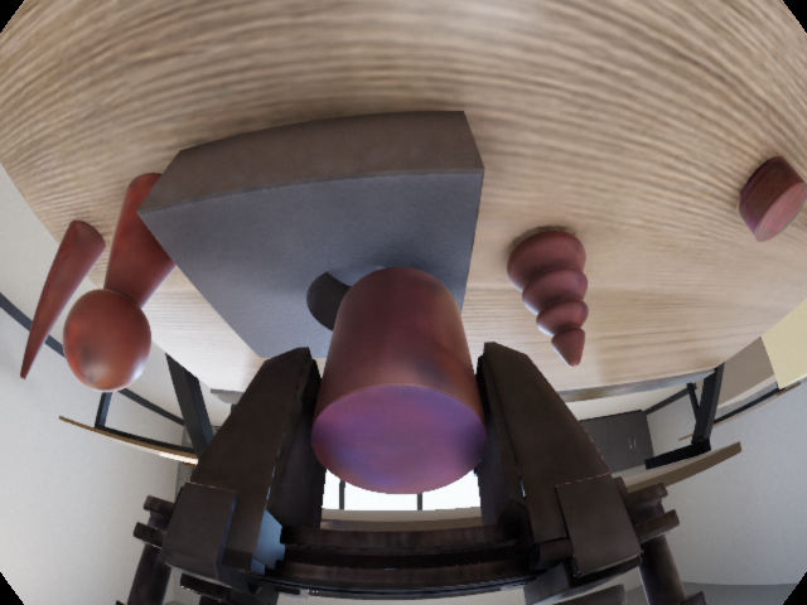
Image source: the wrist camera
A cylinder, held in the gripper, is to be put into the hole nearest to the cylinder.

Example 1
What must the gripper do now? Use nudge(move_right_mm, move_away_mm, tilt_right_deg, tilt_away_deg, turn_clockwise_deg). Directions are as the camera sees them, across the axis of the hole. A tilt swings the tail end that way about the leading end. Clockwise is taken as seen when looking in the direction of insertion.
nudge(-10.1, 10.3, 2, 24, 0)

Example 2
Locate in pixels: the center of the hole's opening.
(366, 308)

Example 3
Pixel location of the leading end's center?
(399, 330)

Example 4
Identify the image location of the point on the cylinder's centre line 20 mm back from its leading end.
(398, 381)

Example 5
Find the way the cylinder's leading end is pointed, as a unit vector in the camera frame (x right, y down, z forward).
[0.00, -0.54, 0.84]

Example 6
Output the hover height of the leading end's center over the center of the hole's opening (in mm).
13

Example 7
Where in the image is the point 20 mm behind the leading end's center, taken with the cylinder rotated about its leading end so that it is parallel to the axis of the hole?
(399, 397)

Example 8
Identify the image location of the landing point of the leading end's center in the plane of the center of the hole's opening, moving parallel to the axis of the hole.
(398, 292)

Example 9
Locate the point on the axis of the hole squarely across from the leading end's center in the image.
(365, 345)
